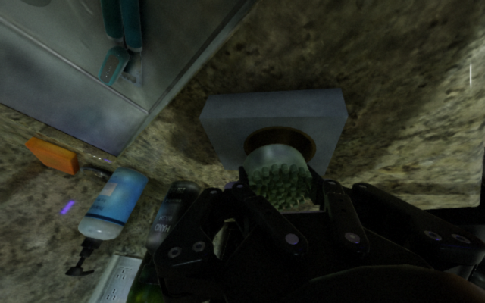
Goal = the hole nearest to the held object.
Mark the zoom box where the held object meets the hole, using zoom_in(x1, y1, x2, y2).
zoom_in(210, 110, 330, 230)
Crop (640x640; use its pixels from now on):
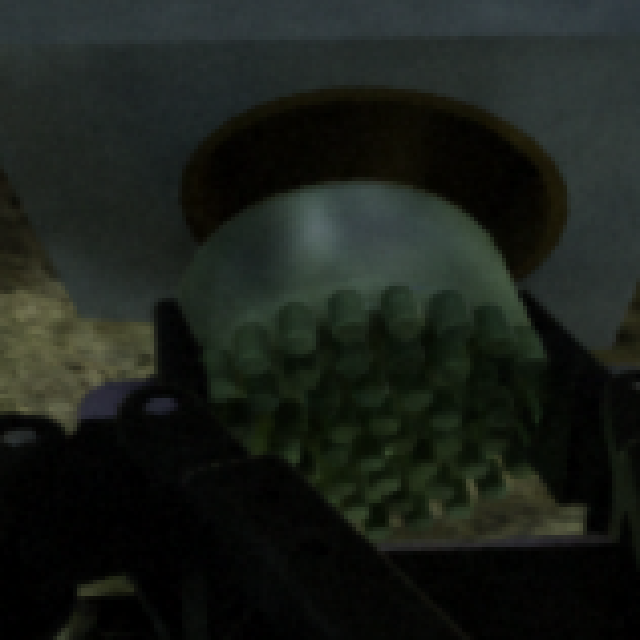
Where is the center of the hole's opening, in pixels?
(365, 218)
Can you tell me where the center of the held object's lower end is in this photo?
(333, 292)
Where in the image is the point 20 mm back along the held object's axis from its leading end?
(351, 376)
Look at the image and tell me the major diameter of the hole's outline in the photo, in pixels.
356 px
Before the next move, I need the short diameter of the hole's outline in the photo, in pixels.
207 px
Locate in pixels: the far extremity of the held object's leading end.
(333, 386)
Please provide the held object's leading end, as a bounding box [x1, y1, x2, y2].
[179, 174, 489, 387]
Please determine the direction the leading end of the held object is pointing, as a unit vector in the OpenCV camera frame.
[-0.03, -0.67, 0.74]
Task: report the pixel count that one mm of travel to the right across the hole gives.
5.7
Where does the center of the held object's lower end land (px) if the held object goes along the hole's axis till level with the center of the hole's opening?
(335, 259)
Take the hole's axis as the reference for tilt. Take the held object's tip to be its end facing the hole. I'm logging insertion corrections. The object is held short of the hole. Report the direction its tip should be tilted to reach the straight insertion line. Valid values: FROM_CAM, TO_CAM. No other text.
TO_CAM
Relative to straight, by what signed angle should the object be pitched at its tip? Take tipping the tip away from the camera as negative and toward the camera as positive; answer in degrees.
+11°
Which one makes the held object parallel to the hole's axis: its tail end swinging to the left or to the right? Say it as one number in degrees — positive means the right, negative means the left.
-13
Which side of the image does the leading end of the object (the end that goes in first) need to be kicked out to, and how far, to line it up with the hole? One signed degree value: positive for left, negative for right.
-13°
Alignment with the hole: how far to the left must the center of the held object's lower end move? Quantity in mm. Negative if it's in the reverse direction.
-5
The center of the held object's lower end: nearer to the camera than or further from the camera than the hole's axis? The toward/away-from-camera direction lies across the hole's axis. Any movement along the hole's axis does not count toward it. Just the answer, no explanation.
Further
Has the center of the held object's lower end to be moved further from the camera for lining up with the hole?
No
